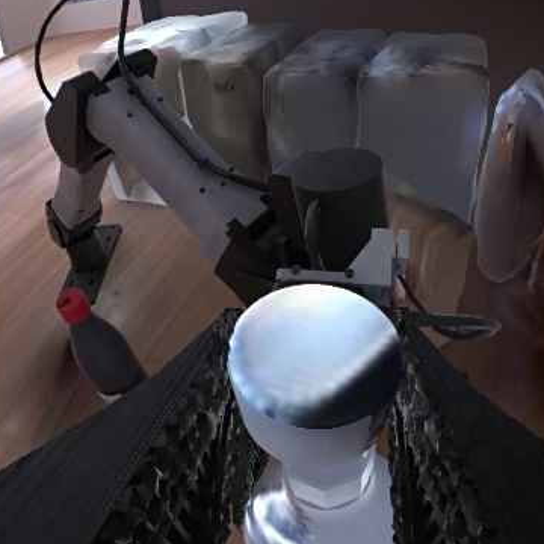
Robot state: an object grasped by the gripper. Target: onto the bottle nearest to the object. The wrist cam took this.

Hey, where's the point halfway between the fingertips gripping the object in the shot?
(316, 332)
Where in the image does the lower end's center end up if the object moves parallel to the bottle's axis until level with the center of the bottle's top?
(323, 454)
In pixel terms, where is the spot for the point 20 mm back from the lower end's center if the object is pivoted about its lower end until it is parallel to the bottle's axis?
(306, 351)
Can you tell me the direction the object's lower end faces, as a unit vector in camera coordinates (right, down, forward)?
[-0.05, 0.79, 0.61]
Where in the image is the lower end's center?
(314, 400)
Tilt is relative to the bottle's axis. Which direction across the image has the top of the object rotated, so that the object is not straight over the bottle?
Right
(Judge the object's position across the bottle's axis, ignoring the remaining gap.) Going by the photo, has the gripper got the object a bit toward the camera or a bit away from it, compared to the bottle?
A bit toward the camera, 3 mm.
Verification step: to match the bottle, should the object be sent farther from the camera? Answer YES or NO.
YES
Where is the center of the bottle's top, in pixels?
(323, 444)
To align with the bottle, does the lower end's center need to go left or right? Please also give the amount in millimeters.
Right, 1 mm
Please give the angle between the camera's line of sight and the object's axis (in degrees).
27.7°
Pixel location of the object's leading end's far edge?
(305, 340)
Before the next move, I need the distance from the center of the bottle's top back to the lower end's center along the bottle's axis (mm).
34 mm
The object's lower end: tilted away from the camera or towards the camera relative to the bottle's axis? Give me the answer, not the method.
Away
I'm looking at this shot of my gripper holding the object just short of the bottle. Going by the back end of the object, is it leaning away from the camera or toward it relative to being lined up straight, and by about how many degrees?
Toward the camera, 2.2°
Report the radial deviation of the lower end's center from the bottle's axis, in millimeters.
3 mm
